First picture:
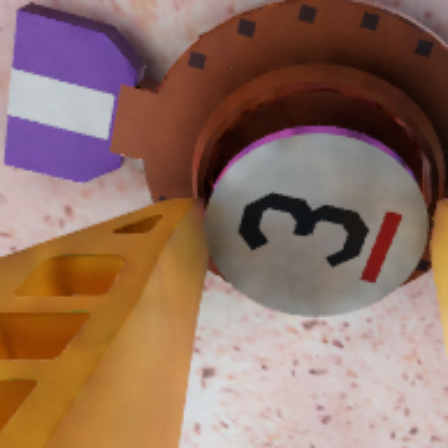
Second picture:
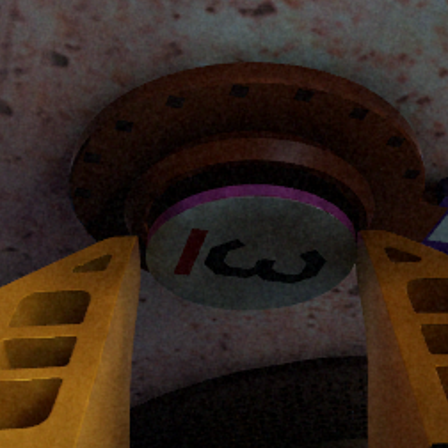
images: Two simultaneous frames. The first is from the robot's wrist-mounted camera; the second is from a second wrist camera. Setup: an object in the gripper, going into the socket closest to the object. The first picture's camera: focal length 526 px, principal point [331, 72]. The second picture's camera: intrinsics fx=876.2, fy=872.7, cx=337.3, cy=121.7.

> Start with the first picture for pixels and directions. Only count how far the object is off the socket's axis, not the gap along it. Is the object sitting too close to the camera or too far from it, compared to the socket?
Too far
